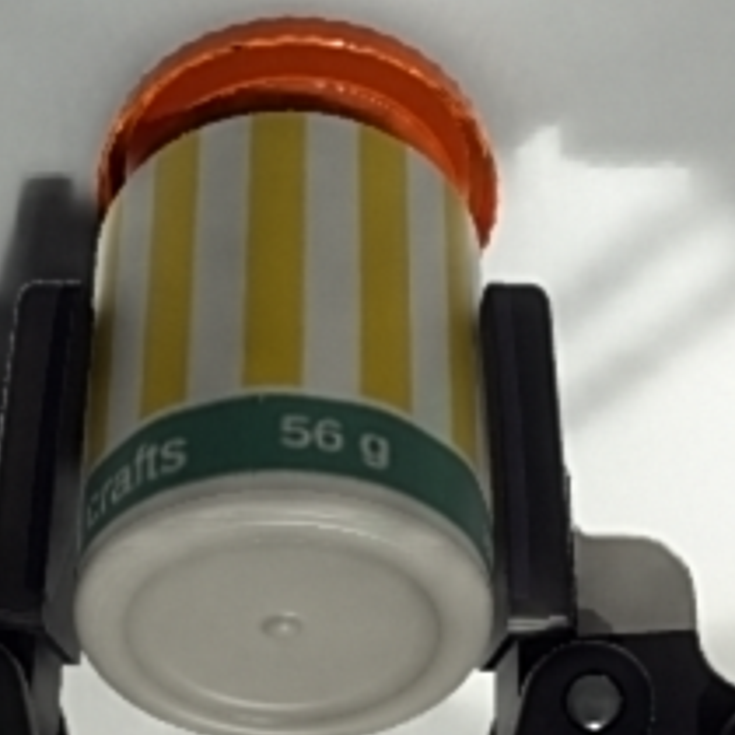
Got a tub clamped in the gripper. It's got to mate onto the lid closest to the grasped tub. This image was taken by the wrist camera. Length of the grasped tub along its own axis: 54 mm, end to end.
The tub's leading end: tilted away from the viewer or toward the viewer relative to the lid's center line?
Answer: Away
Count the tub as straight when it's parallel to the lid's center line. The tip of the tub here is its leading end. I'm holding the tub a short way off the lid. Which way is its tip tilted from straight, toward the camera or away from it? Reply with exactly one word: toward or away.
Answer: away
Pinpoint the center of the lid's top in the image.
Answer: [296, 216]
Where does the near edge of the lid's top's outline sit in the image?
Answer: [300, 76]
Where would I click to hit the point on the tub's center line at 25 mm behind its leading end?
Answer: [286, 421]
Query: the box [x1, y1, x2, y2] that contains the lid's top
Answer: [131, 76, 462, 334]
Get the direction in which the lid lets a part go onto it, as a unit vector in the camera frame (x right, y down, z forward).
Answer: [0.01, -0.55, 0.84]
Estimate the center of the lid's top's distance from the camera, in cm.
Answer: 16.4 cm
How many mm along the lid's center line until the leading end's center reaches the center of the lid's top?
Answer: 11.4 mm
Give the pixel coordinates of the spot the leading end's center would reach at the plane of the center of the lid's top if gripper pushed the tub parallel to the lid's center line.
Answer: [290, 217]
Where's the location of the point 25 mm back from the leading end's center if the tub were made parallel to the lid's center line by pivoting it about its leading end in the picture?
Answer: [284, 433]
